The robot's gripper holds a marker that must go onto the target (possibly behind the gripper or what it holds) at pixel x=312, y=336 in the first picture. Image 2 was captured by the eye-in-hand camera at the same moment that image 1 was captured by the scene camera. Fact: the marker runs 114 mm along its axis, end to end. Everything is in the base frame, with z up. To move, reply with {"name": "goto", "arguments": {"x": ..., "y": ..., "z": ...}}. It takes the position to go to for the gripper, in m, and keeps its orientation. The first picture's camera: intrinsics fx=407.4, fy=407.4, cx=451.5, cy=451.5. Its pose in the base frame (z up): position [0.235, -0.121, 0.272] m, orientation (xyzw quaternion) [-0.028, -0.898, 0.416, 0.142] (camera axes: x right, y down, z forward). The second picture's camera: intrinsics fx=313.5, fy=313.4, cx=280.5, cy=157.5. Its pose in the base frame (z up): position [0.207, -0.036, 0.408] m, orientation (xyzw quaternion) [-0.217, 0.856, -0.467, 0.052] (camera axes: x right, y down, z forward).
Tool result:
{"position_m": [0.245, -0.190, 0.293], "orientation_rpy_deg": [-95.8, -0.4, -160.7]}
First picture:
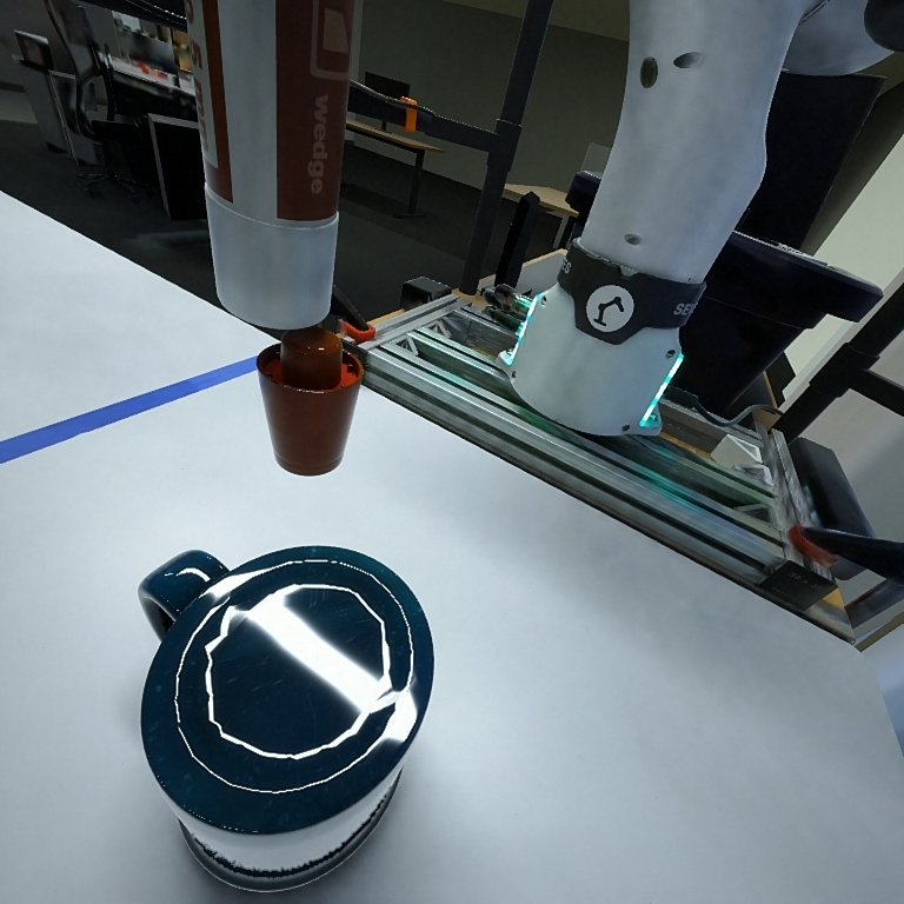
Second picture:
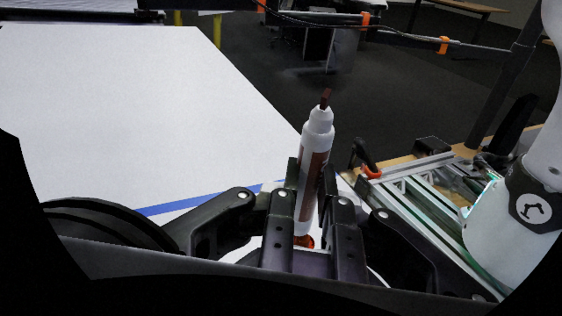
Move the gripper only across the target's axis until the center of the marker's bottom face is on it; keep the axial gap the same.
{"name": "goto", "arguments": {"x": 0.239, "y": -0.186, "z": 0.293}}
